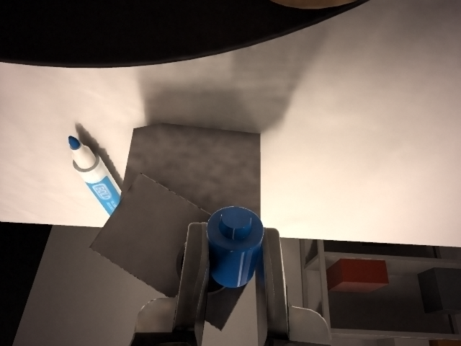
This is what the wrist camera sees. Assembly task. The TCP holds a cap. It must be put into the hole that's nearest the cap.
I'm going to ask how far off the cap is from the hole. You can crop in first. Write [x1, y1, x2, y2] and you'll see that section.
[90, 126, 310, 346]
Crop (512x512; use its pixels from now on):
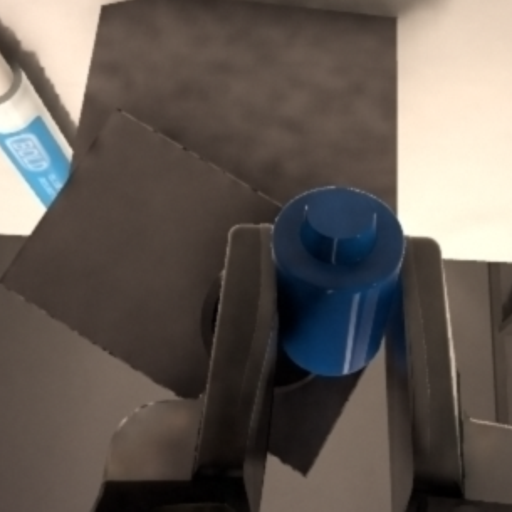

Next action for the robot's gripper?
Tilt the cap's rear end 33.4 deg down in the image, pivoting on its leading end. Shift the cap 10.2 mm left. Then guide it straight in.

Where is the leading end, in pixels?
[331, 330]

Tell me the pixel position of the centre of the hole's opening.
[270, 320]

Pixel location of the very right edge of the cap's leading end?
[382, 331]

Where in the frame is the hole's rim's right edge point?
[339, 320]

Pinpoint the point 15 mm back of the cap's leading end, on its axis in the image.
[335, 273]

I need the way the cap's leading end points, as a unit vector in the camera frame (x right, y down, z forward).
[-0.04, 0.75, 0.66]

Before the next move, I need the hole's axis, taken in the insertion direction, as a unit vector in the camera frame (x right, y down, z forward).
[-0.02, 0.26, 0.97]

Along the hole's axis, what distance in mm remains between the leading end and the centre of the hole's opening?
Unclear from nearly end-on: about 0 to 11 mm. A side view would help.

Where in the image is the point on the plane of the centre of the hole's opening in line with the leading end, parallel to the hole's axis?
[329, 330]

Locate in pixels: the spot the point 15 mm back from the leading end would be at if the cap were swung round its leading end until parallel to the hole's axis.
[333, 330]
